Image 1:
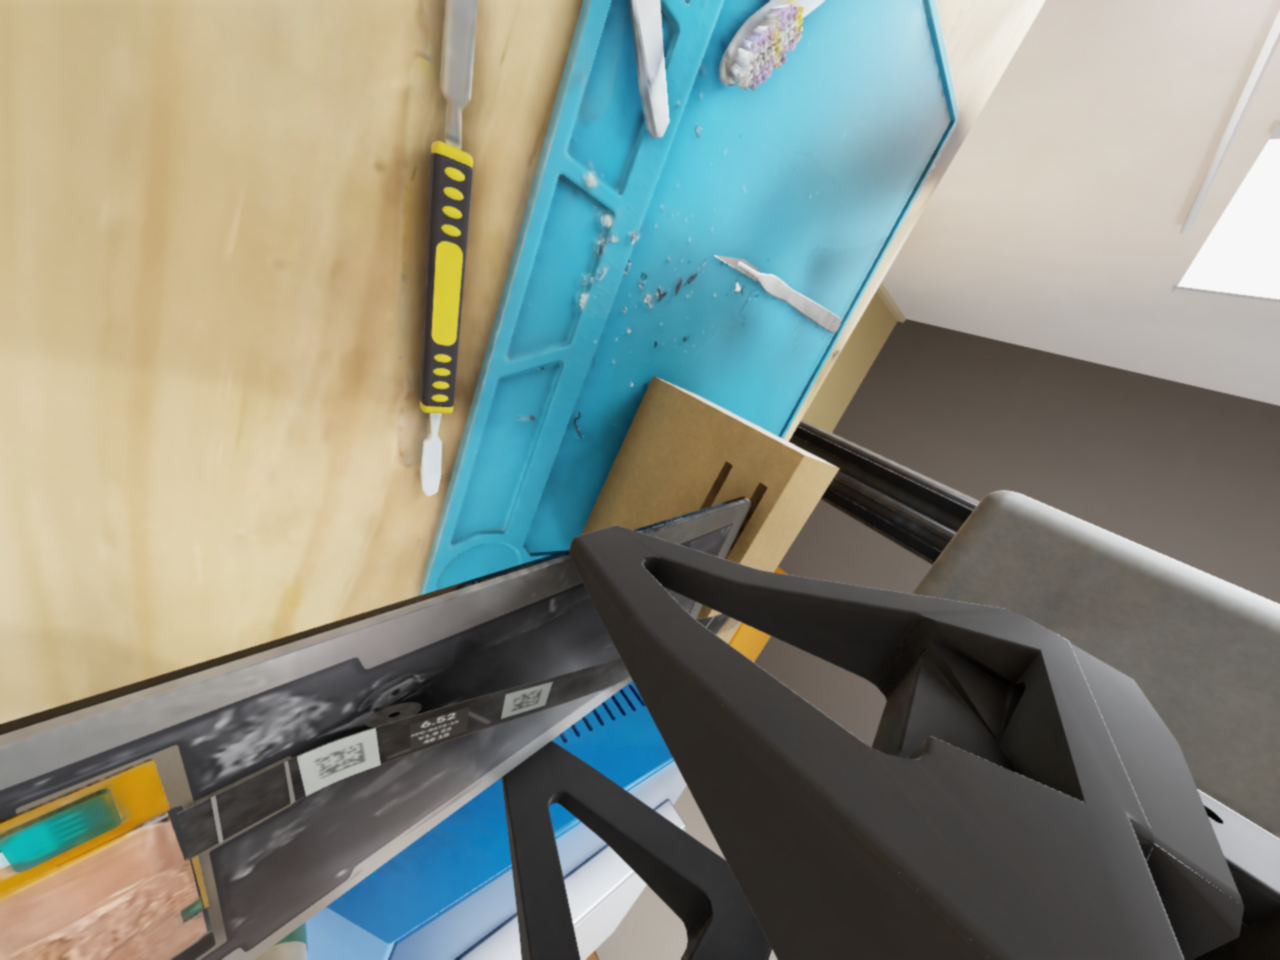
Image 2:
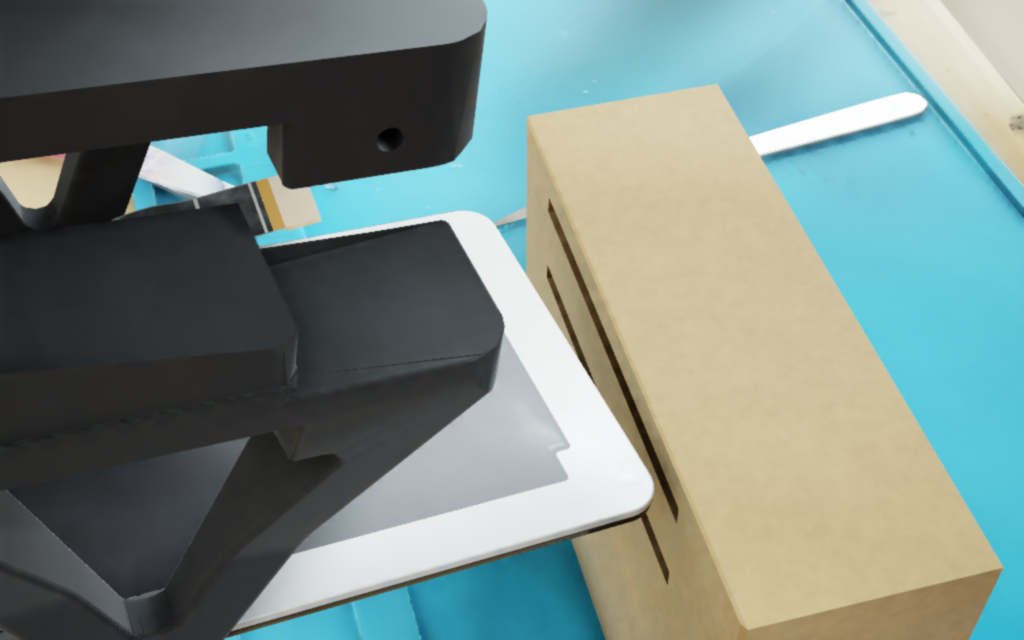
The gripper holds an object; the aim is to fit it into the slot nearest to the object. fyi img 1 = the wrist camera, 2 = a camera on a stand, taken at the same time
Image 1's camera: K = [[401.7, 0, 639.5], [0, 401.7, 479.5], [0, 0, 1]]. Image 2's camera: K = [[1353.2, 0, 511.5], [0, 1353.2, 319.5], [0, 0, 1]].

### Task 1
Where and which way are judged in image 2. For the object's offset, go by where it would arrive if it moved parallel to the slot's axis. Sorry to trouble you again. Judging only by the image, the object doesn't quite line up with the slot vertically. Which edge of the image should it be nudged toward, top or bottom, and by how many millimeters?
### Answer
Bottom, 1 mm
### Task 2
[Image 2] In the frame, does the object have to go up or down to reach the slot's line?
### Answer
It has to go down in the frame.
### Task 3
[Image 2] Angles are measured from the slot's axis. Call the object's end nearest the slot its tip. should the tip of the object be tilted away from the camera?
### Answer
no
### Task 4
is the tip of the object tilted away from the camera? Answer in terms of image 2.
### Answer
yes
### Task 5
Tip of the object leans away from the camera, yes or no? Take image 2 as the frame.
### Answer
Yes
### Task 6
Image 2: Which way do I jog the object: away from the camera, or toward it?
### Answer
away
